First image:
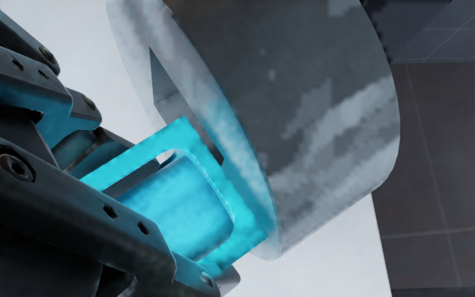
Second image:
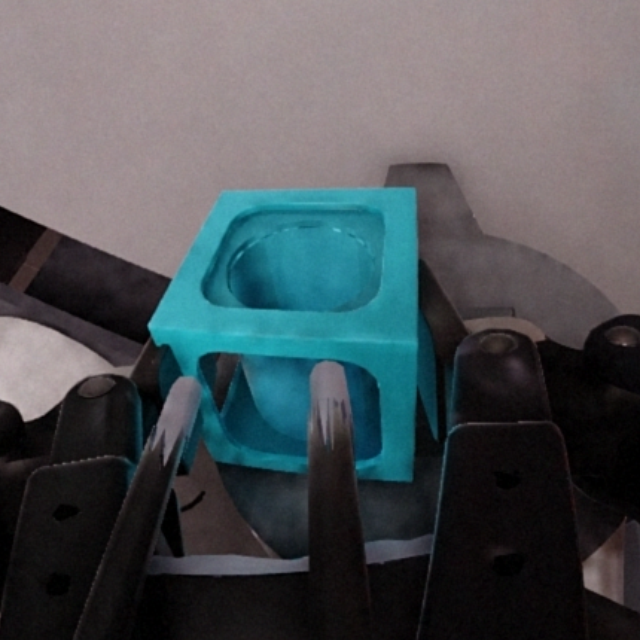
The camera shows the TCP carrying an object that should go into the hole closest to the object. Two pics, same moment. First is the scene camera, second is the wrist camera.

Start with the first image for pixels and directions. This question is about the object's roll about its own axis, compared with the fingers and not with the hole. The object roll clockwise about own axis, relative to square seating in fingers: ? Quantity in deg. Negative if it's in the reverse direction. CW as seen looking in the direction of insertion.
+12
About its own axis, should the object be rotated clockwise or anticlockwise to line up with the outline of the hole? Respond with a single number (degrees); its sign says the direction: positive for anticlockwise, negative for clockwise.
+3
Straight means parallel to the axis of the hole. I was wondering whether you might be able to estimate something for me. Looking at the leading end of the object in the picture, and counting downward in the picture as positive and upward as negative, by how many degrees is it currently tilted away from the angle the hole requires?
-2°
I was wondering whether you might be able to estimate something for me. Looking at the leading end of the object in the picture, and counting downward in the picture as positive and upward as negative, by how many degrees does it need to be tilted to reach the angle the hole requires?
+2°
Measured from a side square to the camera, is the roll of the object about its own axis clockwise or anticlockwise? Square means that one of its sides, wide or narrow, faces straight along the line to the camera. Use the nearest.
anticlockwise
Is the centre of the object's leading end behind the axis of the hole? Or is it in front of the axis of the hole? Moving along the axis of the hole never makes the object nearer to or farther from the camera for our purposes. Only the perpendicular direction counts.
in front
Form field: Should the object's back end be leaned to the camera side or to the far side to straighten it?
The back end should be leaned 4° to the camera side.
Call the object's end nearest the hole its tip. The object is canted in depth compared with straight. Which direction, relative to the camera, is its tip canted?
Toward the camera
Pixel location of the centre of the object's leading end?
[220, 187]
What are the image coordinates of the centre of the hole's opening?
[183, 127]
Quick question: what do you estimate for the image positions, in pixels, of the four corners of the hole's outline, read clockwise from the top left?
[149, 46], [224, 156], [211, 193], [153, 106]
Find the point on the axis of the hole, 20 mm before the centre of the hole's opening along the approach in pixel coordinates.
[136, 153]
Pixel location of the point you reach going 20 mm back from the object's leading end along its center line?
[172, 220]
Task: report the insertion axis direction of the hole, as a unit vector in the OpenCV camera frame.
[0.82, -0.49, 0.30]
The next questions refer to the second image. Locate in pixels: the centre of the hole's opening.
[438, 374]
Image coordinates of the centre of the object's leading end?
[323, 395]
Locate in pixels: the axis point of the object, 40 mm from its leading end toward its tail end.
[300, 268]
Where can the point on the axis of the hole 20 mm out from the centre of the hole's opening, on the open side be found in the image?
[444, 324]
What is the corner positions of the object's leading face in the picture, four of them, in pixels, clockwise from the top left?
[257, 325], [417, 328], [412, 482], [211, 467]
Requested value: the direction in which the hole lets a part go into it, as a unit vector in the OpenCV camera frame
[0.12, 0.79, 0.61]
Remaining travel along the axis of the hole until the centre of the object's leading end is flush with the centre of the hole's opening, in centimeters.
0.28 cm
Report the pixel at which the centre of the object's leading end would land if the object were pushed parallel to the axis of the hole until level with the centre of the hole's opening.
[324, 401]
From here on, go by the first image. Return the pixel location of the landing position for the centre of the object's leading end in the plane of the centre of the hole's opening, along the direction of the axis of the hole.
[227, 183]
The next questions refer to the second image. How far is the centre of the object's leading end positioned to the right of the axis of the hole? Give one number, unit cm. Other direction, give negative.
-2.86
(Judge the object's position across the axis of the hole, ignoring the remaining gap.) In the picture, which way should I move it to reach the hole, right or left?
right
